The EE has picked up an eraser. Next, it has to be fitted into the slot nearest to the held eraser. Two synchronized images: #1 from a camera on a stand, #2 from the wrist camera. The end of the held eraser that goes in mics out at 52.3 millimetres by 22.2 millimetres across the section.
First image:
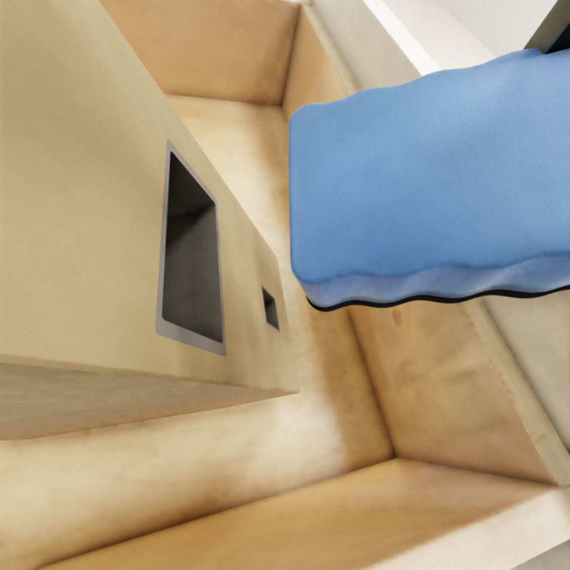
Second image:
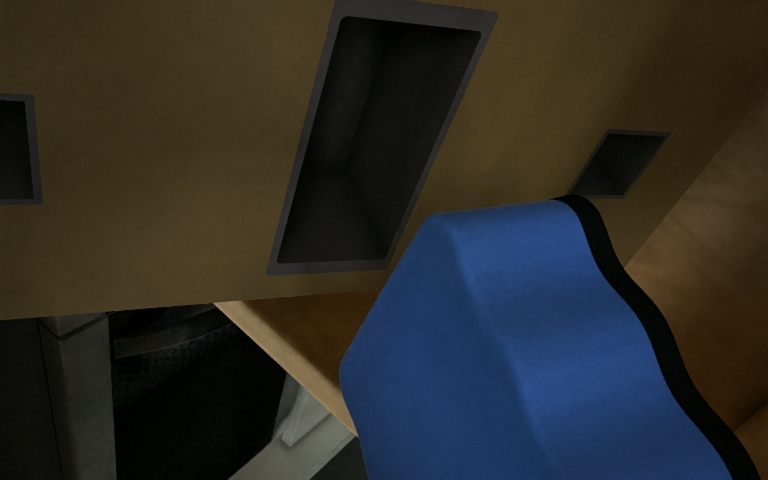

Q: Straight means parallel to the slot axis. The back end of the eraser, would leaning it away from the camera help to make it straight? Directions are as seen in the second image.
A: No

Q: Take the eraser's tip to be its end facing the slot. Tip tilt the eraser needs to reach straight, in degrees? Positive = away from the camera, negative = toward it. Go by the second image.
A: +10.1°

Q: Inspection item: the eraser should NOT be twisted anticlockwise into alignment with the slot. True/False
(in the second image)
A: True

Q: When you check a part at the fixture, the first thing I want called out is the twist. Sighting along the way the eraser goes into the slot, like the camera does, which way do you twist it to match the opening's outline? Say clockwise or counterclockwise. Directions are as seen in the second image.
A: clockwise

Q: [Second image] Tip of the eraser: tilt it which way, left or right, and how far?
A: 3.8° to the left

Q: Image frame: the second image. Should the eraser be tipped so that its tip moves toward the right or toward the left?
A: Its tip should move toward the left.
